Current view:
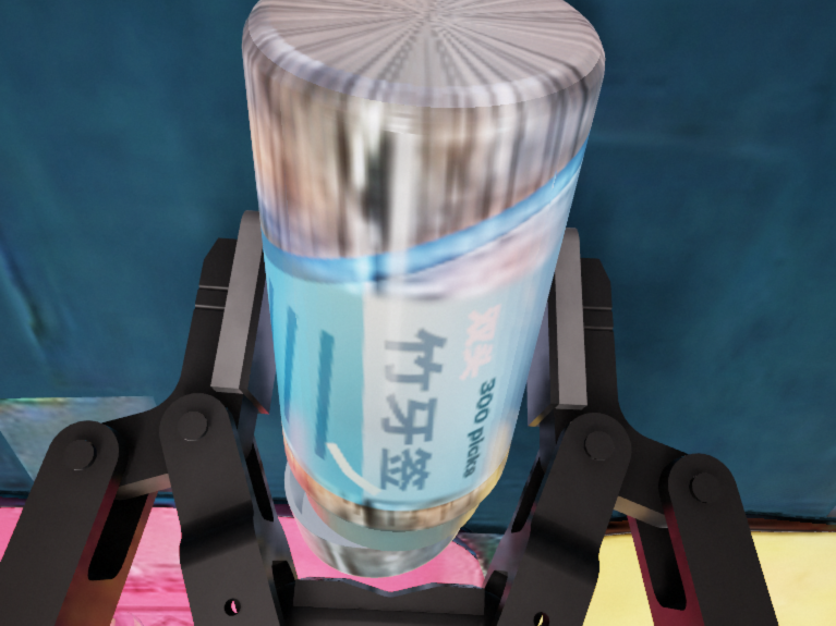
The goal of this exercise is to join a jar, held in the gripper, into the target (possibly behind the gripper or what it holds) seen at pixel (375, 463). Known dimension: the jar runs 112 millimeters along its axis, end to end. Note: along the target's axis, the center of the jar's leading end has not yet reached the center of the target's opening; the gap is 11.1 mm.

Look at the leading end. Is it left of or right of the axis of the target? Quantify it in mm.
right, 5 mm

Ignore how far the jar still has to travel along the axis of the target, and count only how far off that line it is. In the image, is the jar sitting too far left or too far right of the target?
Right

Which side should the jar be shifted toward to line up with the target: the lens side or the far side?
the far side

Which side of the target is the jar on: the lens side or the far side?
the lens side

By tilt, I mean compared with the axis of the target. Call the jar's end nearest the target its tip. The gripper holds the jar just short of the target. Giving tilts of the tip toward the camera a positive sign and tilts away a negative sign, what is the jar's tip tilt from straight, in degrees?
-5°

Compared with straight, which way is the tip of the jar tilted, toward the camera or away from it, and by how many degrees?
Away from the camera, 5°

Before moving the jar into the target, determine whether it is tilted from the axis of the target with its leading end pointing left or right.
left

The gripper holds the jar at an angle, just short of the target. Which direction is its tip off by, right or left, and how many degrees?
Left, 9 degrees
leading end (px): [394, 463]
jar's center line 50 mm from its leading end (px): [404, 326]
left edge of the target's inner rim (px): [289, 484]
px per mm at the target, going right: 3.7
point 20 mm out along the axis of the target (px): [363, 416]
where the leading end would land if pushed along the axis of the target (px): [400, 488]
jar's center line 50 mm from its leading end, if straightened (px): [364, 317]
